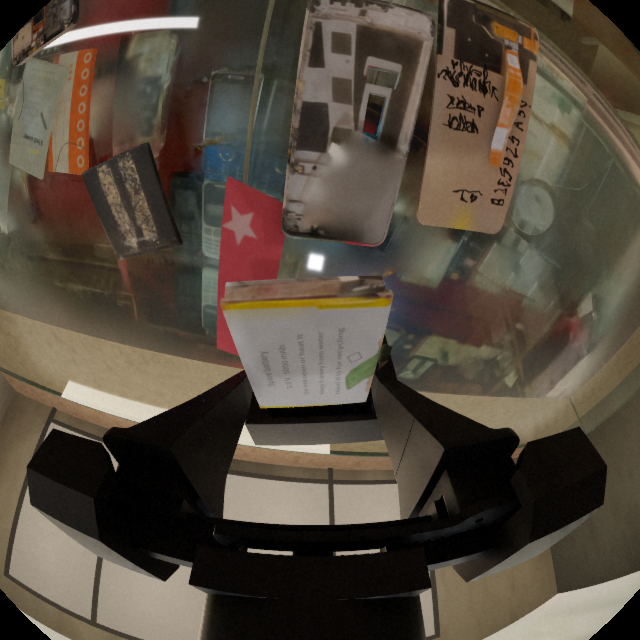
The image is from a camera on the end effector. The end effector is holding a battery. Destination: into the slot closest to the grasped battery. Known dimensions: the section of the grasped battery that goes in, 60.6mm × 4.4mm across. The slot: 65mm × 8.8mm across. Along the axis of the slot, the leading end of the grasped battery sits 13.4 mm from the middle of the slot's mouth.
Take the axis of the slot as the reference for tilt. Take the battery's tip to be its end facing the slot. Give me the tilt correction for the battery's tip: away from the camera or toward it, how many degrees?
Toward the camera, 5°
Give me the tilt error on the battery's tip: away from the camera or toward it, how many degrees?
Away from the camera, 5°
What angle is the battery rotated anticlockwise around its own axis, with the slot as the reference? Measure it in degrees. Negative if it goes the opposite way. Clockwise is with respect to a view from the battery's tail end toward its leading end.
1
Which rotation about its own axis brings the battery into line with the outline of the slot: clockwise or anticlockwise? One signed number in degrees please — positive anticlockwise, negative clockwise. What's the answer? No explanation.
-1
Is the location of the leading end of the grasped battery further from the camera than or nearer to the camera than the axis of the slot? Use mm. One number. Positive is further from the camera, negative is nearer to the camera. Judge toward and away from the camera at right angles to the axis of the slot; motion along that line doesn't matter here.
-3.4
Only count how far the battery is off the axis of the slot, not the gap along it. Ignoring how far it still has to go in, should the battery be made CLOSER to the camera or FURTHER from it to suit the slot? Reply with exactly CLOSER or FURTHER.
FURTHER
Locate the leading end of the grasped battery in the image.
[312, 403]
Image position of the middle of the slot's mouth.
[320, 409]
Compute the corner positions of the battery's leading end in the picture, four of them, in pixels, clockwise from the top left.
[261, 402], [363, 396], [364, 403], [261, 409]
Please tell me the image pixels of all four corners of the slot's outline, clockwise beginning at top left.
[268, 404], [372, 400], [374, 412], [267, 417]
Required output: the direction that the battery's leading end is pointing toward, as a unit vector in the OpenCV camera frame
[0.01, 0.68, 0.74]
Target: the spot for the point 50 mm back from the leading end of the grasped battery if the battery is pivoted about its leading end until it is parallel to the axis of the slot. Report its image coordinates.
[310, 344]
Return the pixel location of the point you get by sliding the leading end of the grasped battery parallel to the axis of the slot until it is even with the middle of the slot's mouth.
[313, 414]
